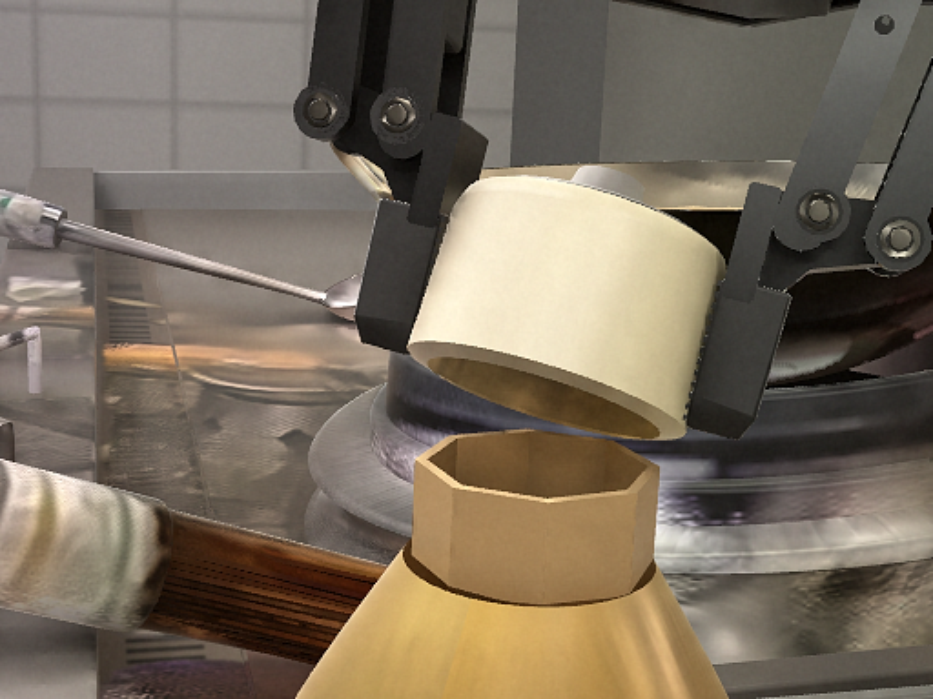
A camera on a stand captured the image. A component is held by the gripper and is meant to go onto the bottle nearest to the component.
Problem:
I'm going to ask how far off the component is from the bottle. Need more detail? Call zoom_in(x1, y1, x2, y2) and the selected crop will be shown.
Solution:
zoom_in(250, 80, 690, 520)
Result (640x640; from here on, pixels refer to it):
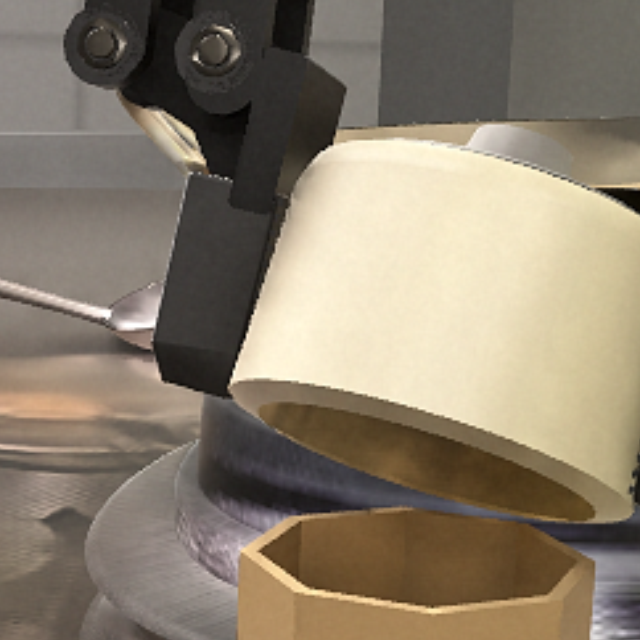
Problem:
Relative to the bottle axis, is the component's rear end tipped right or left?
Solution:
right
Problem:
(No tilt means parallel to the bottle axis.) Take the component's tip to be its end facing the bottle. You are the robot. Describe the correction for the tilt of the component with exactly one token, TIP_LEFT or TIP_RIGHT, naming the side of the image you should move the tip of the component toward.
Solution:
TIP_RIGHT
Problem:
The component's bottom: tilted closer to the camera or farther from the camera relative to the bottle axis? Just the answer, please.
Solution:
closer
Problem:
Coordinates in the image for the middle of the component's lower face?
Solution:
x=424, y=466
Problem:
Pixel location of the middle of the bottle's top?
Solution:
x=418, y=555
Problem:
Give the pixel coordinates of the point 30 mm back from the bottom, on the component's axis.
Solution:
x=522, y=152
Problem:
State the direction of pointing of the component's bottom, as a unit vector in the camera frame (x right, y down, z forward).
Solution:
[-0.30, 0.94, -0.17]
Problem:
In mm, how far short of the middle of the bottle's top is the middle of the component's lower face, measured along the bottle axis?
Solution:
8 mm
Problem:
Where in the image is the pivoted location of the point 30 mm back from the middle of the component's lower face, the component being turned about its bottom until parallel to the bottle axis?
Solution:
x=443, y=123
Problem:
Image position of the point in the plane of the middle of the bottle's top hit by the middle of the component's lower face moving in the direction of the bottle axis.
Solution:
x=419, y=556
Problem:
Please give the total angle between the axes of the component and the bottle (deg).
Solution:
27.5°
